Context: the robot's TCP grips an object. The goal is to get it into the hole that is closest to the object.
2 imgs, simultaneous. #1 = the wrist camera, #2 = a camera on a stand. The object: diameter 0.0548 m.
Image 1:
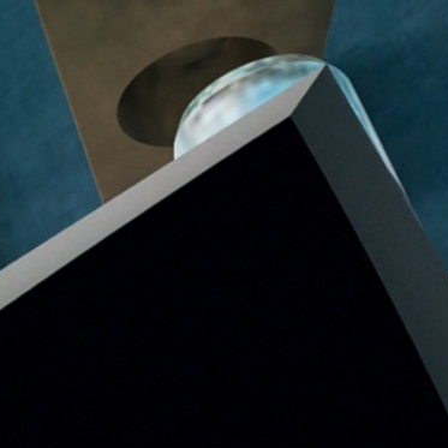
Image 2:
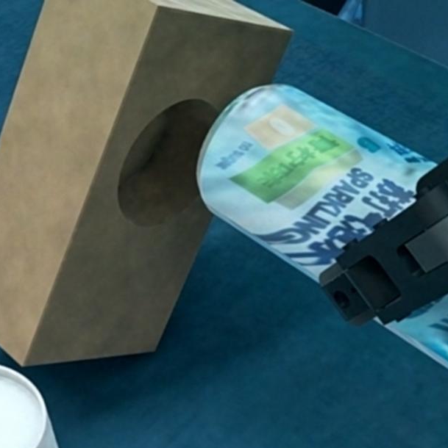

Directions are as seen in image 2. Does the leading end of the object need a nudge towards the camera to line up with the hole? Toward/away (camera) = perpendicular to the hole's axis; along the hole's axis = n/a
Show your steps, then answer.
Image 2: leading end at [241, 144], hole at [171, 164]
Image 1: leading end at [256, 108], hole at [202, 96]
Let g be the gap along the axis, d the offset away from image 2's camera, and s the offset downward in image 2
s ≈ -20.6 mm
In image 2 it looks 18.1 mm out along the axis: 0.8 g + 0.59 d + 0.02 s = 18.1
In image 1 it looks 13.2 mm across the axis (right is positive): 0.88 d - 0.47 s = 13.2
Solving: g = 20.2 mm, d = 4.0 mm
So: yes
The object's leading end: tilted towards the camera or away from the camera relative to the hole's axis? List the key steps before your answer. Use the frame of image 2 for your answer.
If it were straight, the object would be seen about 56° from end-on
It's seen about 57° from end-on
Its back end leans 57 - 56 = 1° away from the camera, so its leading end points towards the camera
So: towards
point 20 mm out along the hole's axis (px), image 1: [223, 149]
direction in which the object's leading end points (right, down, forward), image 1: [-0.38, -0.89, 0.26]
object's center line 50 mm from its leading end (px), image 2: [342, 204]
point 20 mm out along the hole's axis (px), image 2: [206, 187]
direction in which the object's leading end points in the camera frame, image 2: [-0.60, -0.54, 0.58]
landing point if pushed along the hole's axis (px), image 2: [205, 122]
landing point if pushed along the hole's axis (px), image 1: [232, 52]
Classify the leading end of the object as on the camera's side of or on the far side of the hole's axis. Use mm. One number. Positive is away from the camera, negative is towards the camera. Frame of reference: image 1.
-15.8
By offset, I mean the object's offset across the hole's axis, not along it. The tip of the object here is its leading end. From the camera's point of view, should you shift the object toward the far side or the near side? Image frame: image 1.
The far side
